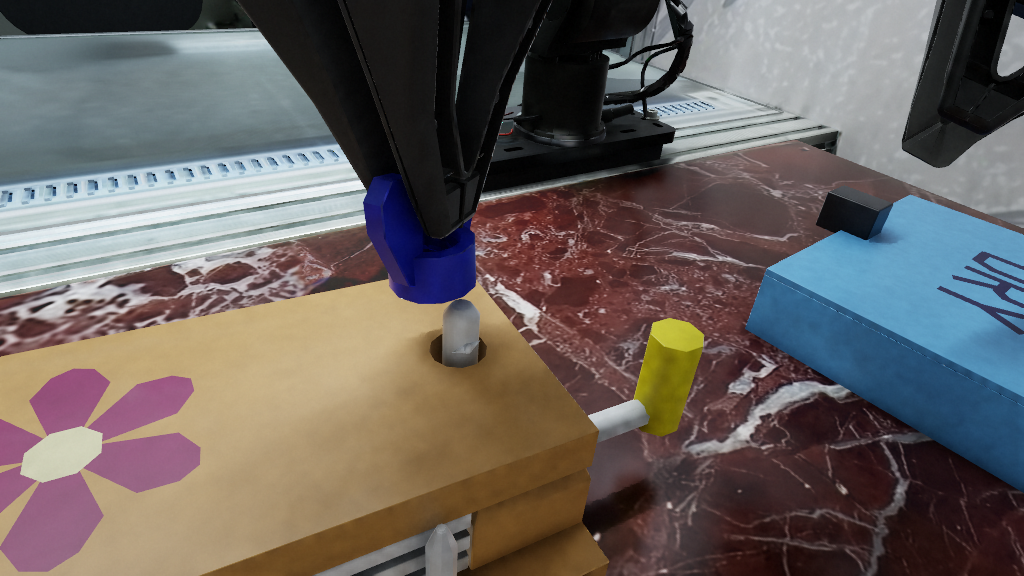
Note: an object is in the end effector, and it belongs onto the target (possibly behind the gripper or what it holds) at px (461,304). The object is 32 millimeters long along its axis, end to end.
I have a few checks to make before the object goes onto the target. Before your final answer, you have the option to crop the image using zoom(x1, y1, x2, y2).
zoom(380, 190, 510, 320)
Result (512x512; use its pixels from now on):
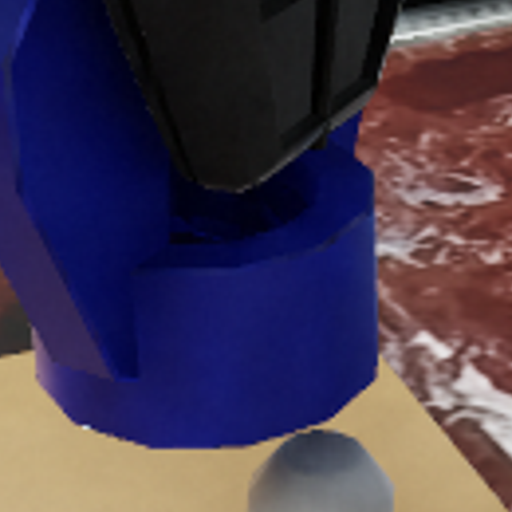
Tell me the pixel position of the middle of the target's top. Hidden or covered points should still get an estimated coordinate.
(322, 450)
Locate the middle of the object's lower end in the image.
(211, 364)
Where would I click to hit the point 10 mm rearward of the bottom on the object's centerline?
(202, 223)
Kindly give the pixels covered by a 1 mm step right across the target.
16.2
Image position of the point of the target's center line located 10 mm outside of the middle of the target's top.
(326, 313)
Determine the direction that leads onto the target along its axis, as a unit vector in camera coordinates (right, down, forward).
[-0.07, 0.83, 0.55]
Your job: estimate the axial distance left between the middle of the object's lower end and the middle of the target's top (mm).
2.1 mm
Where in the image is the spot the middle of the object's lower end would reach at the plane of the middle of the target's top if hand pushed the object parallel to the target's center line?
(211, 392)
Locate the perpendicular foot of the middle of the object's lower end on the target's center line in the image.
(323, 422)
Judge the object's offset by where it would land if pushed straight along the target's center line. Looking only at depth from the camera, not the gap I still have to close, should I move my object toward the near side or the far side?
Toward the near side.
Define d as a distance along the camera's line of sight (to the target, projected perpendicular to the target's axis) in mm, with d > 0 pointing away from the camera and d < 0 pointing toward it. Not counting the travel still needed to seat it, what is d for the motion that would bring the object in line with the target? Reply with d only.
-6.3
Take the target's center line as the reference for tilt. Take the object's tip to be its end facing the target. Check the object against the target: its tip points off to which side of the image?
Right
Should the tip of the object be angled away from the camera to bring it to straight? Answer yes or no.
yes
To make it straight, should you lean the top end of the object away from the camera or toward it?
toward
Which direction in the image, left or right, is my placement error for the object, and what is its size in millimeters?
Left, 6.9 mm
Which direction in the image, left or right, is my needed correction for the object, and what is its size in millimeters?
Right, 6.9 mm
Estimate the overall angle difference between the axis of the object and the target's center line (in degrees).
4°
